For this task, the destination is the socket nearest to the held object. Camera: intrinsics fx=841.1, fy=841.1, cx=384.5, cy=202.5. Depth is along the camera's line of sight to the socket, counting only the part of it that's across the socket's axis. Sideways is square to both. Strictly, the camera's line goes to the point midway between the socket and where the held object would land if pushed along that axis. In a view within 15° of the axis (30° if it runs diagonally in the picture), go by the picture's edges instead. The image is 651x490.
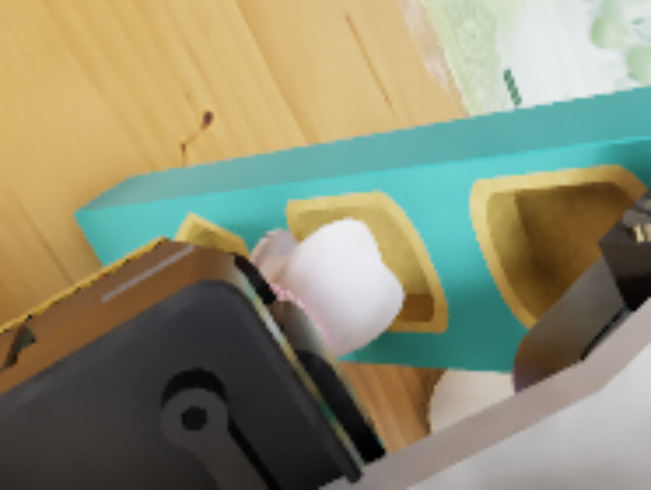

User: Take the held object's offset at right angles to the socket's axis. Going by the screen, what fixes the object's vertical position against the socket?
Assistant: Bring it lower
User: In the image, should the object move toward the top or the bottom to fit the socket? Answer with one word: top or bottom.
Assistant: bottom
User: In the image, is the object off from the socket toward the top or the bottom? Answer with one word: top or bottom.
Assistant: top
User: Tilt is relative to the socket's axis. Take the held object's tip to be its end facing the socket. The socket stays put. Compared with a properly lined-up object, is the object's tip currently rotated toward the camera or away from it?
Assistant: The tip is rotated 5° toward the camera.
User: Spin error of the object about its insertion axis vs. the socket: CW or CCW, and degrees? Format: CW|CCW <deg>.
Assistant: CCW 5
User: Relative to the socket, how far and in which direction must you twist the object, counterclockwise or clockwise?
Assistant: Twist it 5° clockwise.
